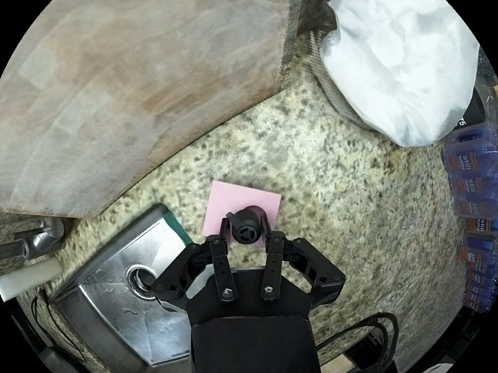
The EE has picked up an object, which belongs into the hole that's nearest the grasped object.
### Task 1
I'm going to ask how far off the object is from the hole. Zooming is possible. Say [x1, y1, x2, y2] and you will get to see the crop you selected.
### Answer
[190, 170, 290, 270]
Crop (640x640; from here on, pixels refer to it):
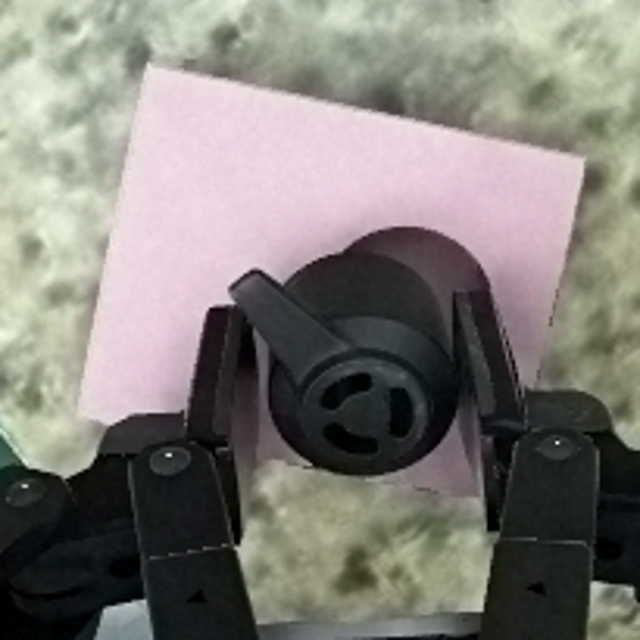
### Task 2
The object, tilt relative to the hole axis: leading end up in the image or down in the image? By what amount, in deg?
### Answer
14.8 degrees up
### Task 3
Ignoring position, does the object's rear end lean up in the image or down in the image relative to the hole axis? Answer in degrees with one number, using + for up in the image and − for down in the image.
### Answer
-14.8
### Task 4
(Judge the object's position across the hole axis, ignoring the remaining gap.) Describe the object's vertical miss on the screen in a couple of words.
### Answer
Too far down
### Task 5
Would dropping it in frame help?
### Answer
No
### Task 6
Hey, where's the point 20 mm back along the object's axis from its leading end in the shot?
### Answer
(363, 380)
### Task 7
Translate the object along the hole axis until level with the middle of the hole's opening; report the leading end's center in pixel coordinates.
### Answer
(355, 324)
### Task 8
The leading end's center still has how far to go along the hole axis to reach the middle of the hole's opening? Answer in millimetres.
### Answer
Unclear from nearly end-on: roughly 1 to 24 mm. A look from the side would help.
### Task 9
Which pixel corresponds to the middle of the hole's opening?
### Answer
(406, 311)
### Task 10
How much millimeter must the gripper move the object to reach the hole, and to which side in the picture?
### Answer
9.4 mm to the right
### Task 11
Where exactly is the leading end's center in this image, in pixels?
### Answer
(356, 329)
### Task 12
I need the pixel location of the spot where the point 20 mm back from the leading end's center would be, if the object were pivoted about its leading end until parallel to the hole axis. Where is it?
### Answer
(360, 351)
